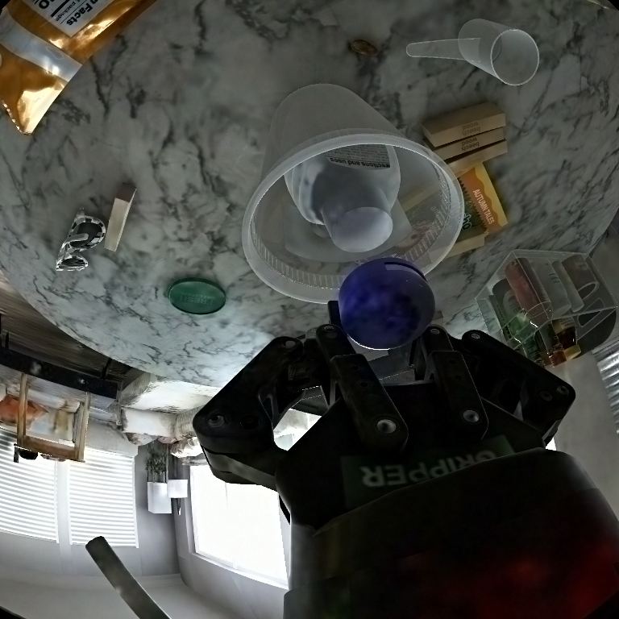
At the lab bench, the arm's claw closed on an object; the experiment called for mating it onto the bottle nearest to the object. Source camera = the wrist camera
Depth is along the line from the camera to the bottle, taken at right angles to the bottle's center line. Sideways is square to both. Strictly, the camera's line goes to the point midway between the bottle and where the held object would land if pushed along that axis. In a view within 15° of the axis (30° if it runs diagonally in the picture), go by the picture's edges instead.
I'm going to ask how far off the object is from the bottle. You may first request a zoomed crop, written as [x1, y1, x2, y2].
[280, 150, 480, 350]
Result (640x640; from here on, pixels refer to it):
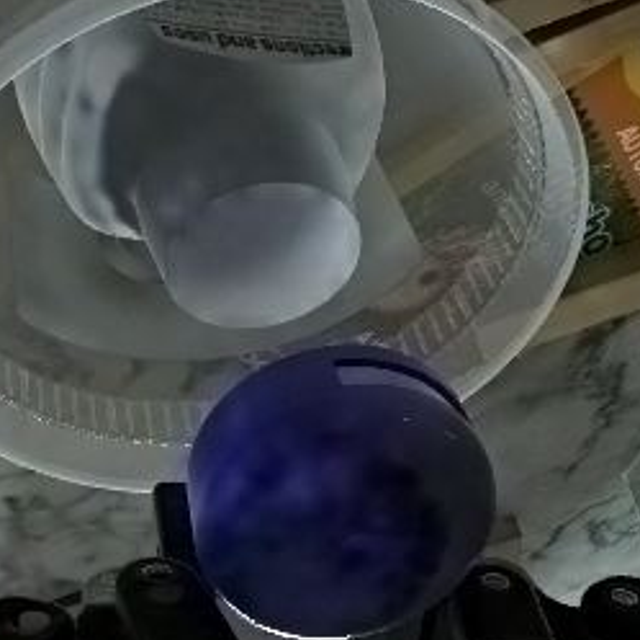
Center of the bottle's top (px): (263, 261)
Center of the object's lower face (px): (331, 469)
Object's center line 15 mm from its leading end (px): (355, 543)
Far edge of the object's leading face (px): (358, 567)
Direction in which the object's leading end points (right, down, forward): [-0.01, -0.65, 0.76]
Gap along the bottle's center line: 32 mm
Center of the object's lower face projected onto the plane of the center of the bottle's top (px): (279, 297)
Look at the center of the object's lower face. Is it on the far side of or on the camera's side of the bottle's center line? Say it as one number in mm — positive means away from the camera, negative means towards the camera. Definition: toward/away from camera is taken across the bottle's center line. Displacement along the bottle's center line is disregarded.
9
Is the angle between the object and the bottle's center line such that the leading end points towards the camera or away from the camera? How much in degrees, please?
Away, 19°
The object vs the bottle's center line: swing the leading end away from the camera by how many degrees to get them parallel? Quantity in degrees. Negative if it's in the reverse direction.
-19
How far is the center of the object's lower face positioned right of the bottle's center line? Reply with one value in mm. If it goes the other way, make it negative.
1
